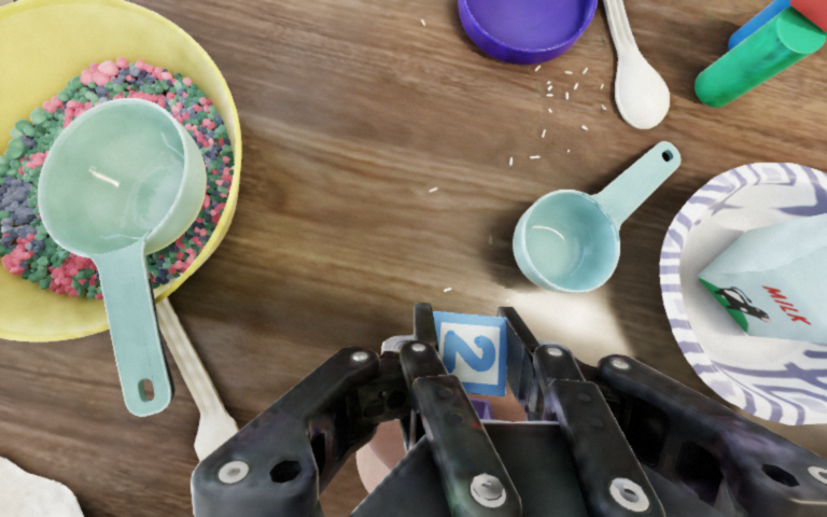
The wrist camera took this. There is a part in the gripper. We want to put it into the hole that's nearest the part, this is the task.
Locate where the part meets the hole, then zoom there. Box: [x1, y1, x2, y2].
[330, 280, 530, 480]
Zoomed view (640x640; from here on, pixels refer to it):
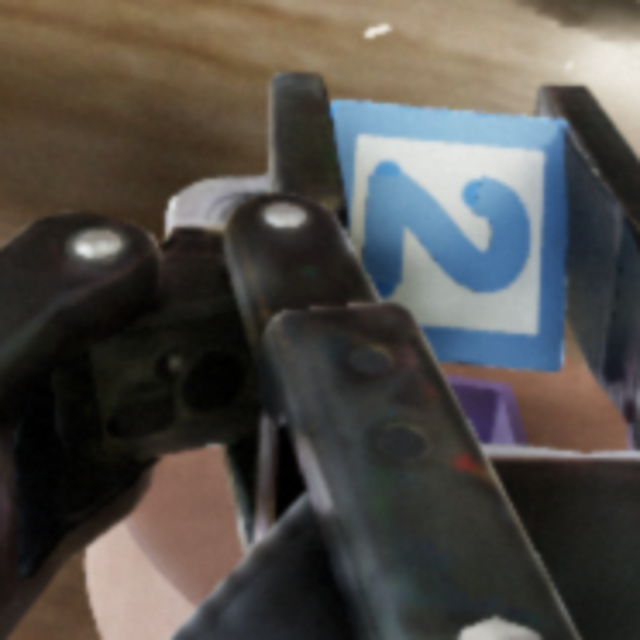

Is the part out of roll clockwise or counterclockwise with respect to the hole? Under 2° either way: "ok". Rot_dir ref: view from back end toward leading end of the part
ok

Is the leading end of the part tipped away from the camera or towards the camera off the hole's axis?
towards

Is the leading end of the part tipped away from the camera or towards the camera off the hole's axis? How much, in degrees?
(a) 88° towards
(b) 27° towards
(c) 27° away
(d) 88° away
b

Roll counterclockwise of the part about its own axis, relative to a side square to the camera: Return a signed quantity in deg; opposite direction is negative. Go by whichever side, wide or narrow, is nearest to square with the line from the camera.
+9

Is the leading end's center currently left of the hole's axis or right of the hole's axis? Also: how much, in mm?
0 mm

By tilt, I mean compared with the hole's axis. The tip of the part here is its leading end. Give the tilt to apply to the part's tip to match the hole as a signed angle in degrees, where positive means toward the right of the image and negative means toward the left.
-8°

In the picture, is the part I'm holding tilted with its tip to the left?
No
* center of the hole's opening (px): [402, 448]
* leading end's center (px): [418, 351]
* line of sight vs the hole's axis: 54°
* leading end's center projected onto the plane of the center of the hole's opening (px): [399, 447]
